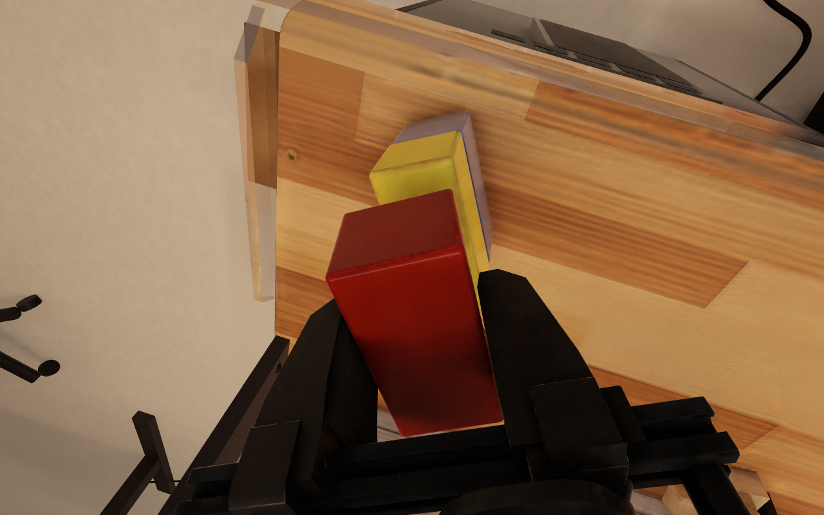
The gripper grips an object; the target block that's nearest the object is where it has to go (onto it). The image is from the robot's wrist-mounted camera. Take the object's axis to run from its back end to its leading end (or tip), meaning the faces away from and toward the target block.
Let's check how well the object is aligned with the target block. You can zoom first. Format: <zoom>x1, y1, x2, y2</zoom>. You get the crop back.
<zoom>270, 80, 580, 390</zoom>
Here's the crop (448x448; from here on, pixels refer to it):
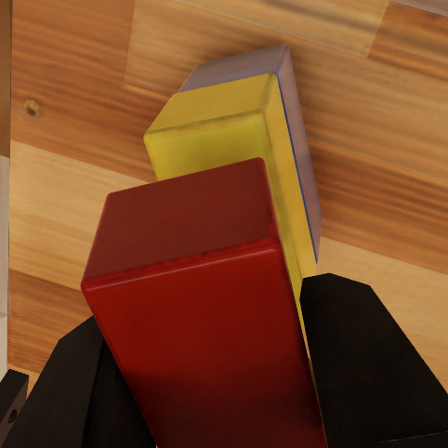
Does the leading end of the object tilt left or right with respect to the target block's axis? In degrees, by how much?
left, 11°
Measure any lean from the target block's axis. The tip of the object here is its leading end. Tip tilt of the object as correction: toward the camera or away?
As correction, the tip should be tilted 3° toward the camera.
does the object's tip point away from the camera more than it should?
yes
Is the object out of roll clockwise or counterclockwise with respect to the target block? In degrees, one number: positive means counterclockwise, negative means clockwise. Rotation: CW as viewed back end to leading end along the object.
-1
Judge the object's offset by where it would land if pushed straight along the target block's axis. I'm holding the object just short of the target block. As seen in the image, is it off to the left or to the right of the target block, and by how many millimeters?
To the right, 1.5 mm
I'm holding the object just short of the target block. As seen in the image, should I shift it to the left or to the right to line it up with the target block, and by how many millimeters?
To the left, 1.5 mm
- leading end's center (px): [222, 299]
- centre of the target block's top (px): [232, 240]
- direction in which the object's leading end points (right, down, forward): [0.00, -0.56, 0.83]
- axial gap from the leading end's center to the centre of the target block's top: 2.27 cm
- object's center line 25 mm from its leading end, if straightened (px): [197, 388]
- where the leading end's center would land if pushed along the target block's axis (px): [239, 240]
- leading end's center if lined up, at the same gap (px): [215, 298]
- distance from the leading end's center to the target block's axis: 0.16 cm
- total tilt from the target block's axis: 12°
